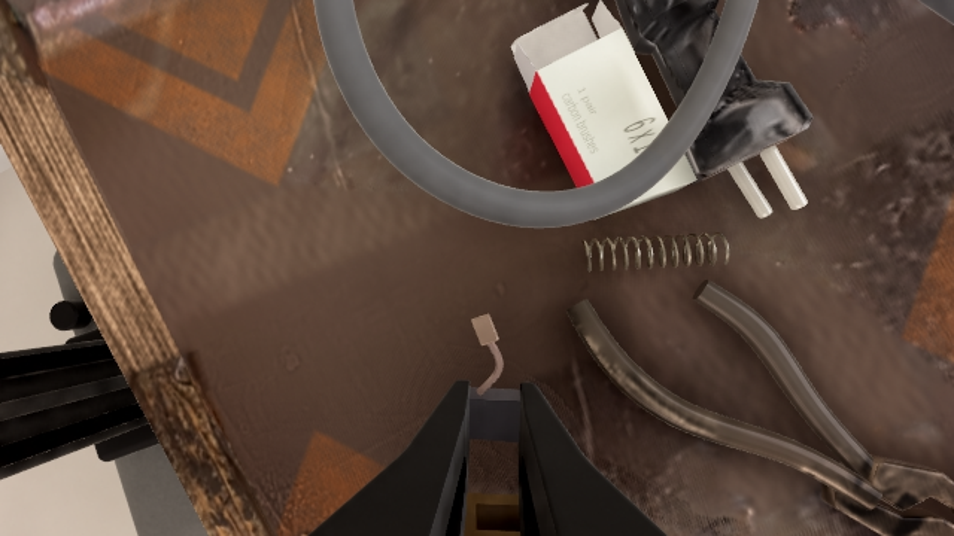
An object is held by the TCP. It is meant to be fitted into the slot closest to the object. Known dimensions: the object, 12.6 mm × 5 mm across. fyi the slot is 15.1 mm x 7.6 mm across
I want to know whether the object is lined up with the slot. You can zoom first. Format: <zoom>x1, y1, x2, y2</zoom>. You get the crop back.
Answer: <zoom>340, 196, 680, 536</zoom>
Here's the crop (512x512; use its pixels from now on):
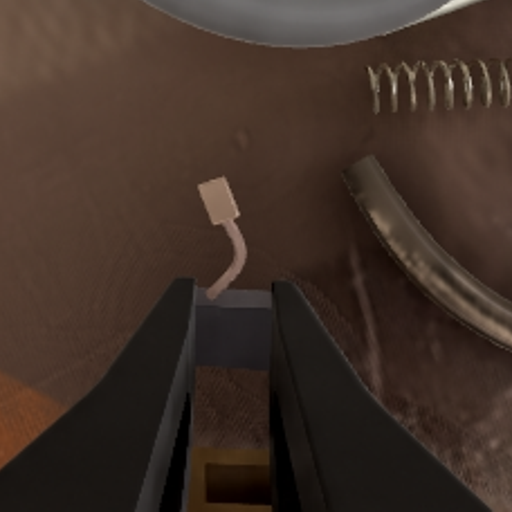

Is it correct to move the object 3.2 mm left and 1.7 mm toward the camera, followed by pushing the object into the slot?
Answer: No. That move goes the wrong way. Tilt the object's rear end 4° toward the camera, pivoting on its leading end. Twist it 5° counterclockwise, as seen from its rear end. Move the object 3.2 mm right and 1.7 mm toward the camera. Then push it straight in.

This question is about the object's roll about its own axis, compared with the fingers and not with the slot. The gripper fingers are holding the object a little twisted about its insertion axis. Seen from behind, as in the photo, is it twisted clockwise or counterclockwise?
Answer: Clockwise

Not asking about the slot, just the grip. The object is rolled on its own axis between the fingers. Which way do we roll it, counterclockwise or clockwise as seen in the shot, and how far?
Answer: Counterclockwise, 6°

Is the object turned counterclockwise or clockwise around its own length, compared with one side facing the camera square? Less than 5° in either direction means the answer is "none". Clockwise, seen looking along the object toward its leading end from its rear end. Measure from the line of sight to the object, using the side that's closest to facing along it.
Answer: Clockwise

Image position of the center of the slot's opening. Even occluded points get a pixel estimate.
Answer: [252, 484]

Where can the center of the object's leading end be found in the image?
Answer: [232, 359]

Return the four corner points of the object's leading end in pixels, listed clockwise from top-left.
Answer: [193, 347], [276, 352], [274, 372], [188, 367]

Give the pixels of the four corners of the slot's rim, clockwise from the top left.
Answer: [204, 463], [301, 466], [304, 506], [201, 502]

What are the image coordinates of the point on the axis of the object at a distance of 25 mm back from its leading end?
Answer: [231, 200]

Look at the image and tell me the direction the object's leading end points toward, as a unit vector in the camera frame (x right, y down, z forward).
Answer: [0.02, 0.96, 0.29]

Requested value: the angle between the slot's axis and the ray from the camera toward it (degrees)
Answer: 44°

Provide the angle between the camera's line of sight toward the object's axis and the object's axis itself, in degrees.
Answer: 56°

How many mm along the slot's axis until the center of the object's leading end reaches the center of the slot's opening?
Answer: 21.6 mm

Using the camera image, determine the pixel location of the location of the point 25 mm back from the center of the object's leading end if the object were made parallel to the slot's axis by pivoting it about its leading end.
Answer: [234, 205]

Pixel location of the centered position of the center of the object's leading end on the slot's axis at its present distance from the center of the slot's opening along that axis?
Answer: [255, 367]

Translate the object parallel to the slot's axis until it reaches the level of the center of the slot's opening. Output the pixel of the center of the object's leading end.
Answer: [232, 474]
